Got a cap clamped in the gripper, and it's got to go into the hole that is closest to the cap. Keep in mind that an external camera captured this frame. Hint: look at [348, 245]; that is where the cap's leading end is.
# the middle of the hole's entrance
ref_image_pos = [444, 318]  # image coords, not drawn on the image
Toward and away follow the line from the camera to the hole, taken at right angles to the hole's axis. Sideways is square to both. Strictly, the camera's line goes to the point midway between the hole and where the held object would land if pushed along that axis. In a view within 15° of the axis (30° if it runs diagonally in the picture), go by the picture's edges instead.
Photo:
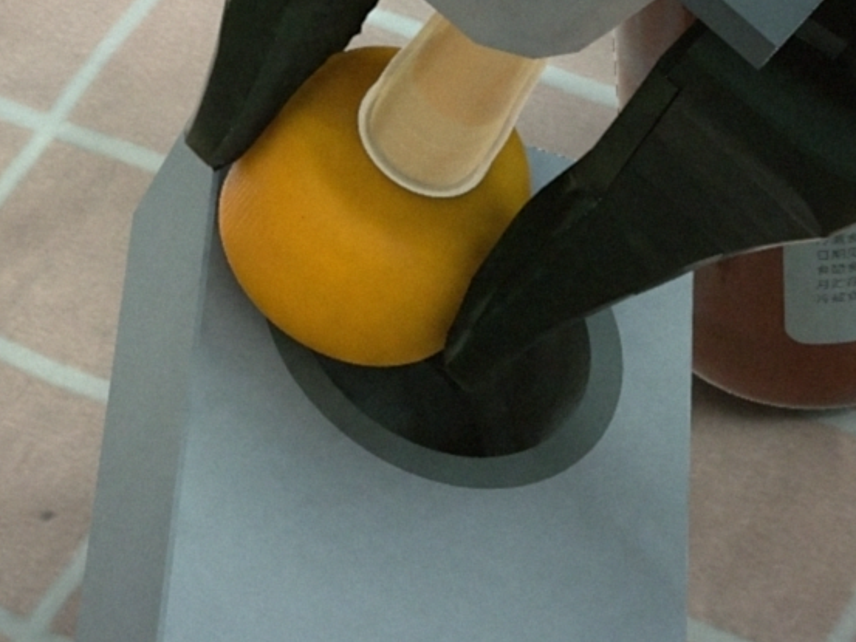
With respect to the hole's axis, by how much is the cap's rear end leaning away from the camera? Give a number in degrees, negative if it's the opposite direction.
0

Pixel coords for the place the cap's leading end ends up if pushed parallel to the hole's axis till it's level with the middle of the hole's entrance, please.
[345, 250]

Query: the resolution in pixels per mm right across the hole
8.8

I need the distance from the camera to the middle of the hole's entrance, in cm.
42.2 cm

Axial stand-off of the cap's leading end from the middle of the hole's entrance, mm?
1.0 mm

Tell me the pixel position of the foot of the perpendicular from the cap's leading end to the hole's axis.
[447, 313]

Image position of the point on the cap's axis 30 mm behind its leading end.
[455, 100]

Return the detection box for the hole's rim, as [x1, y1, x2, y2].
[294, 185, 591, 457]

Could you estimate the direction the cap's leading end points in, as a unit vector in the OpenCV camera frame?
[-0.35, 0.55, 0.76]

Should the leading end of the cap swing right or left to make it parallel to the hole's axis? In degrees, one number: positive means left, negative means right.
-1
